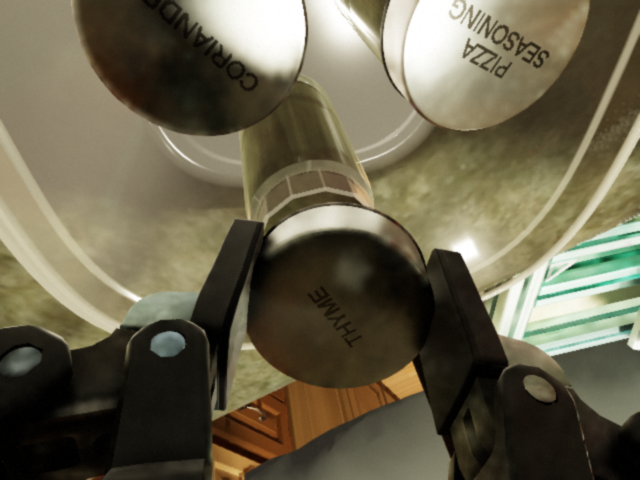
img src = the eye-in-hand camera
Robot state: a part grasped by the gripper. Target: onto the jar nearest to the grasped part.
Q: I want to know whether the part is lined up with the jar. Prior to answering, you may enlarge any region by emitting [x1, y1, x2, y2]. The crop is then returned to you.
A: [180, 100, 520, 440]
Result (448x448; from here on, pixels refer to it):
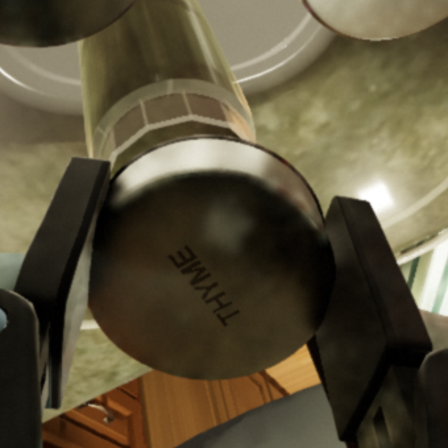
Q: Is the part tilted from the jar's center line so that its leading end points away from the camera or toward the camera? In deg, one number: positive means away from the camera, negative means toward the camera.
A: 19
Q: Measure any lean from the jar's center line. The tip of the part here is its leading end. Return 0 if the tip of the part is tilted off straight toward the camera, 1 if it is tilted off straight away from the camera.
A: 1
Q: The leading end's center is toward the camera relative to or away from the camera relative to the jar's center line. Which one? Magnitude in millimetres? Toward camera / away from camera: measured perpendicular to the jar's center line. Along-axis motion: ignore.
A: 4 mm toward
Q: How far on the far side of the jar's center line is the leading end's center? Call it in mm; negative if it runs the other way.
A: -4
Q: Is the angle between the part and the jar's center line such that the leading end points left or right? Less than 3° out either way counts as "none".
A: right
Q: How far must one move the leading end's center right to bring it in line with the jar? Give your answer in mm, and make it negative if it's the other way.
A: -2
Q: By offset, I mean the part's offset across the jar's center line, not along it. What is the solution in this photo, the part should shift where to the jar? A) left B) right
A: A
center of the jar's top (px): (182, 184)
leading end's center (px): (207, 242)
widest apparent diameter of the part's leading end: 233 px
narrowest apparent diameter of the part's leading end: 201 px
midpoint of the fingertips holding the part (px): (208, 215)
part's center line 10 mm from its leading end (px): (207, 272)
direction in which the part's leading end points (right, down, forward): [0.05, -0.42, 0.91]
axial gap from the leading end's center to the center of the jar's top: 22 mm
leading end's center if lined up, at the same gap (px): (203, 258)
